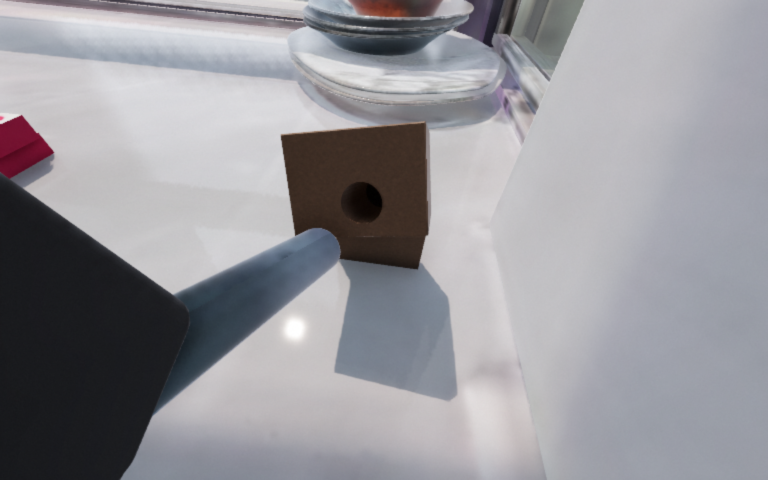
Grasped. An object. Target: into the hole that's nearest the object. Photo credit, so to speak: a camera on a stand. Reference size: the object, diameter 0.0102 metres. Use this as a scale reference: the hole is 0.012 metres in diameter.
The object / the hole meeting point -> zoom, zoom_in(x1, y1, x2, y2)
zoom_in(210, 140, 410, 340)
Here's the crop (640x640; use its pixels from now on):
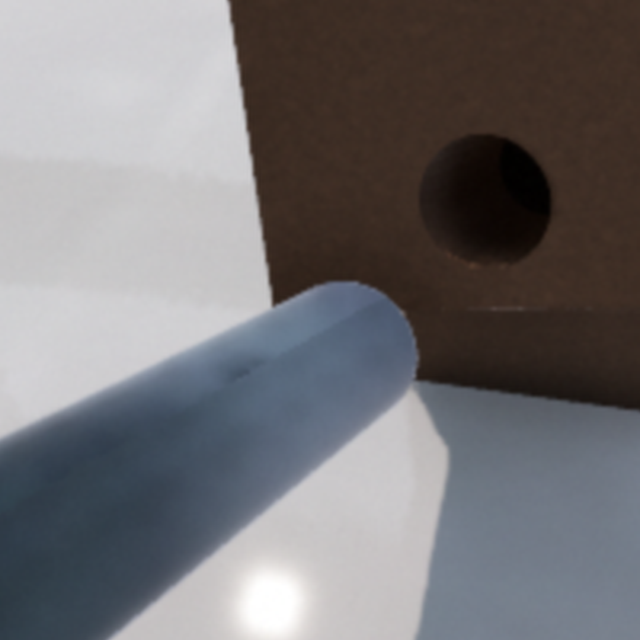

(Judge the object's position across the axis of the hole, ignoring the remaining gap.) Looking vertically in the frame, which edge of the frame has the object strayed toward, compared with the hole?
The bottom edge

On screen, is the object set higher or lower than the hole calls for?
lower

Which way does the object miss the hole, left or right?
left

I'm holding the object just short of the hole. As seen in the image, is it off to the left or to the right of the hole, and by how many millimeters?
To the left, 4.8 mm

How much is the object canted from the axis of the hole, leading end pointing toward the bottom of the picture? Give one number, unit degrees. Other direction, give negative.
-1

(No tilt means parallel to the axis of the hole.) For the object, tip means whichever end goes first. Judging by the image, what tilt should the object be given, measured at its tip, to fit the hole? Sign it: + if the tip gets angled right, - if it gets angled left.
-6°

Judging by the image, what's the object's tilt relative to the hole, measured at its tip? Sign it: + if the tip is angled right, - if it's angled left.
6°
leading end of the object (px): (358, 345)
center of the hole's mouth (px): (484, 203)
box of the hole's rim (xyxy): [418, 133, 551, 269]
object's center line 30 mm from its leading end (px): (26, 557)
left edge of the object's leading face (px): (296, 339)
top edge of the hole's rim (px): (482, 133)
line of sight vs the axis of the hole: 17°
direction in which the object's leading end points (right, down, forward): [0.28, -0.28, 0.92]
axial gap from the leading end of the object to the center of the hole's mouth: 18.6 mm
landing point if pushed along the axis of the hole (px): (435, 286)
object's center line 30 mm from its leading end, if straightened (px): (90, 552)
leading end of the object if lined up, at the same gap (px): (417, 242)
